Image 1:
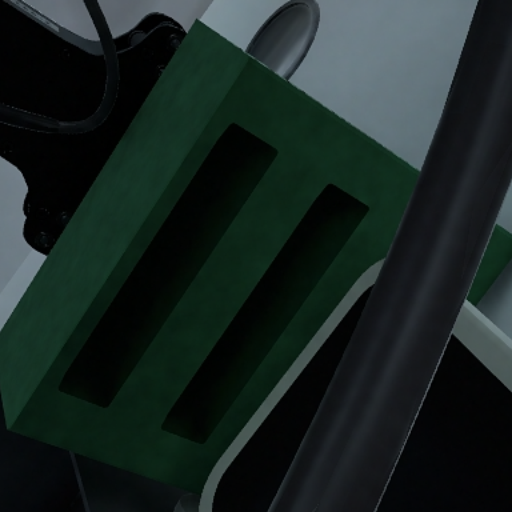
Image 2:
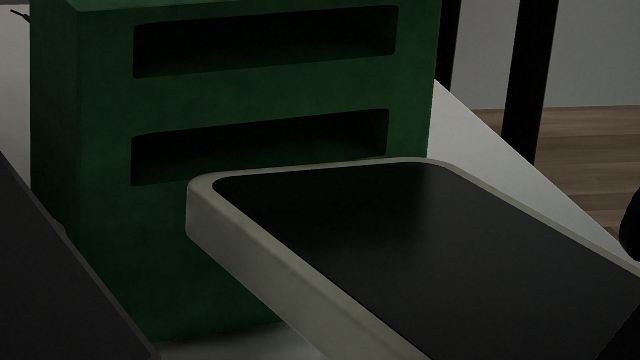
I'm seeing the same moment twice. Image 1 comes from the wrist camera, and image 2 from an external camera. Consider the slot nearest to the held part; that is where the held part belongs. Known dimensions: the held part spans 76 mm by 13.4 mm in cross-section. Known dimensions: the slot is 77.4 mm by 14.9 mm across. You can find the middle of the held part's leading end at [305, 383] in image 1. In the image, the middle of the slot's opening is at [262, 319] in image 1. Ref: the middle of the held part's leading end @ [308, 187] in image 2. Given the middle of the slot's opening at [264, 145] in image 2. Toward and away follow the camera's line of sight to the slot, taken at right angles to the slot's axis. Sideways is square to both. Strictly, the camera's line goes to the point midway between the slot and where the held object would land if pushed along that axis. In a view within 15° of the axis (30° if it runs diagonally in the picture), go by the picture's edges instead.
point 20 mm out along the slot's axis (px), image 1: [291, 360]
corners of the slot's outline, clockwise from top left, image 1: [328, 181], [370, 207], [203, 445], [157, 428]
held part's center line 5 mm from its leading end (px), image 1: [313, 395]
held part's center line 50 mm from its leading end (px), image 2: [402, 251]
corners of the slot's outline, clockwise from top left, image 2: [131, 135], [389, 107], [385, 155], [130, 186]
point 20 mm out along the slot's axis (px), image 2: [295, 172]
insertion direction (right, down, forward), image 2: [-0.44, -0.38, 0.82]
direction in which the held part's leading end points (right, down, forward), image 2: [-0.44, -0.30, 0.85]
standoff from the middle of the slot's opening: 29.3 mm
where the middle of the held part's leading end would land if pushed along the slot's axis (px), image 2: [262, 146]
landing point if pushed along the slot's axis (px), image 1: [262, 321]
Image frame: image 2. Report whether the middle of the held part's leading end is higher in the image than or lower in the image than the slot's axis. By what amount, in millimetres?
lower, 0.5 mm
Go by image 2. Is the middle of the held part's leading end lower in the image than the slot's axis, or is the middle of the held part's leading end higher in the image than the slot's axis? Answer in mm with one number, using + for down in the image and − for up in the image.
0.5
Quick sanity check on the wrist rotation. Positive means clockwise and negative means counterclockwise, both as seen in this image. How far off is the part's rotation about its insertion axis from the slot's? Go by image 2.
2.3°
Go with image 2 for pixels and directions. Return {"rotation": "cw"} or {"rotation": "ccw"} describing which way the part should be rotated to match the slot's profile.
{"rotation": "ccw"}
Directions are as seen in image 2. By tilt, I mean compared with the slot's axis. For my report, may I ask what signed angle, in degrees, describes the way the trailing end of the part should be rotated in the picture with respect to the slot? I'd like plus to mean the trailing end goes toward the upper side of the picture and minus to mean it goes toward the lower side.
-3.6°
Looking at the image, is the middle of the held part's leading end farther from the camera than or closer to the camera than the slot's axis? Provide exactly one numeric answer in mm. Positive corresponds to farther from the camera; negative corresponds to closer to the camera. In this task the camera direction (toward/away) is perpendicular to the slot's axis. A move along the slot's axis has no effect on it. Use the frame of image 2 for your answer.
-0.1
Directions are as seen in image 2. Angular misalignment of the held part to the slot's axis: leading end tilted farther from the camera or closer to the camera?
farther
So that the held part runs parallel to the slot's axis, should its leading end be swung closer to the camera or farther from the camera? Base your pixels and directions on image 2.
closer
